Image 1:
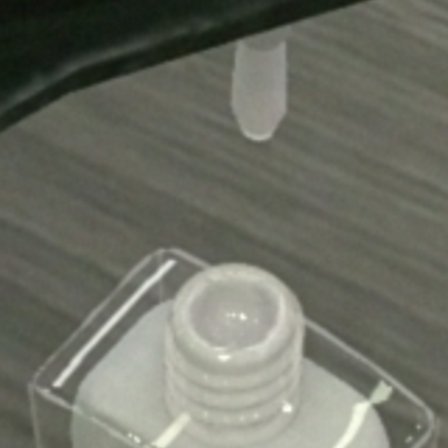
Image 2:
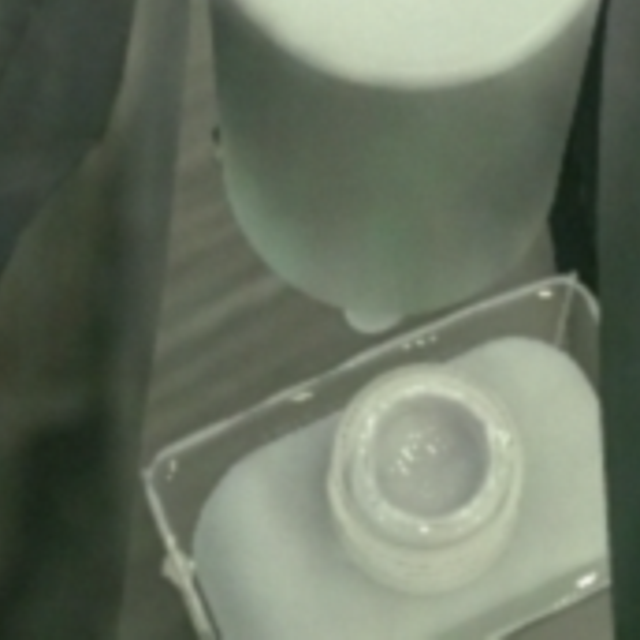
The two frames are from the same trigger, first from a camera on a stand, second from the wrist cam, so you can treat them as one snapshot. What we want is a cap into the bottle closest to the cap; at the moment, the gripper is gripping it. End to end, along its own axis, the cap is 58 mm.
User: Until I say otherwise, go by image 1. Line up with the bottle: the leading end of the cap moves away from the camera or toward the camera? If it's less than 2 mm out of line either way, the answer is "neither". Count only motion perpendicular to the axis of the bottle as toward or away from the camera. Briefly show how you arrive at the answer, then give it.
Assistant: Image 1: bottom at (257, 130), bottle at (234, 310)
Image 2: bottom at (378, 312), bottle at (428, 453)
Let g be the gap along the axis, d the offset away from image 1's camera, and s the offset to the right in image 1
s ≈ 1.5 mm
In image 1 it looks 14.2 mm out along the axis: 0.58 g + 0.81 d - 0.01 s = 14.2
In image 2 it looks -3.5 mm across the axis (right is positive): -0.92 d + 0.4 s = -3.5
Solving: g = 18.3 mm, d = 4.5 mm
Answer: Toward
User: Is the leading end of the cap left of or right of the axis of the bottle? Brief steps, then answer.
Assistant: Bottom at (257, 130), bottle at (234, 310)
Gap along the axis ≈ 18.3 mm
Pushed straight in, it lands at (253, 268)
Its miss has a component of 18.2 px right
Scale that way ≈ 11.91 px/mm
Offset = 18.2 / 11.91 = 1.5 mm
Answer: Right
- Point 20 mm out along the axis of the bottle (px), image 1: (237, 160)
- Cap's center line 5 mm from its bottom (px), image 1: (259, 89)
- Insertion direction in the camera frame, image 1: [0.05, 0.56, 0.83]
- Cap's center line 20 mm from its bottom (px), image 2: (387, 198)
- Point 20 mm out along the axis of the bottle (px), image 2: (436, 367)
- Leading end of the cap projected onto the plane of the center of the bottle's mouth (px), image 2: (376, 395)
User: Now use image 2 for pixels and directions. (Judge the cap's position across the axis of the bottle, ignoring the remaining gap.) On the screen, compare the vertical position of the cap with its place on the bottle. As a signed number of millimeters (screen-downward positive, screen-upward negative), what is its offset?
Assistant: -3.5 mm
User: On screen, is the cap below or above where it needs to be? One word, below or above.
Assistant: above
